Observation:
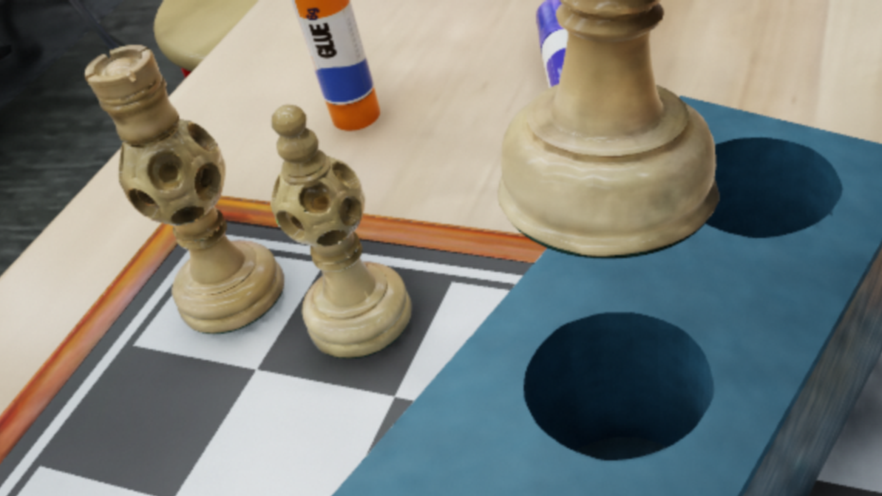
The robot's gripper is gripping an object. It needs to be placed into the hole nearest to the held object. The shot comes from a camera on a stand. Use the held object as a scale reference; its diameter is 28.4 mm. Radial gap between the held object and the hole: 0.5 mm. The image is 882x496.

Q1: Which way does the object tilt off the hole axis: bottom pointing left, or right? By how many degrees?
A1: 5 degrees left

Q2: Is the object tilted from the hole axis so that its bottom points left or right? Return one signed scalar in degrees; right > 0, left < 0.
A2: -5

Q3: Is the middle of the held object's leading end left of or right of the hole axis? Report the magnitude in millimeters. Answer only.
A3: 0.4 mm right

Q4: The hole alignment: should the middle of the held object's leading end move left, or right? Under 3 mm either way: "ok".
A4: ok

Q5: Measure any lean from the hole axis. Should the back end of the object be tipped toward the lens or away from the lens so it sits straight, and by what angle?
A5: Toward the lens, 6°

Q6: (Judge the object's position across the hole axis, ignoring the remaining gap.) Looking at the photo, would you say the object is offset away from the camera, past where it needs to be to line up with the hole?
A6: Yes

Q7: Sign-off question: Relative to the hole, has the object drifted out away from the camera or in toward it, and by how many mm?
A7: Out away from the camera, 3.0 mm
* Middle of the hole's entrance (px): [616, 380]
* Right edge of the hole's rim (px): [713, 375]
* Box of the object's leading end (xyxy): [498, 141, 717, 262]
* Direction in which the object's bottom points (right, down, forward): [0.07, 0.77, 0.63]
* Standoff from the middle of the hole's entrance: 35.5 mm
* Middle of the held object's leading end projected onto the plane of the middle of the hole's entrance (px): [618, 365]
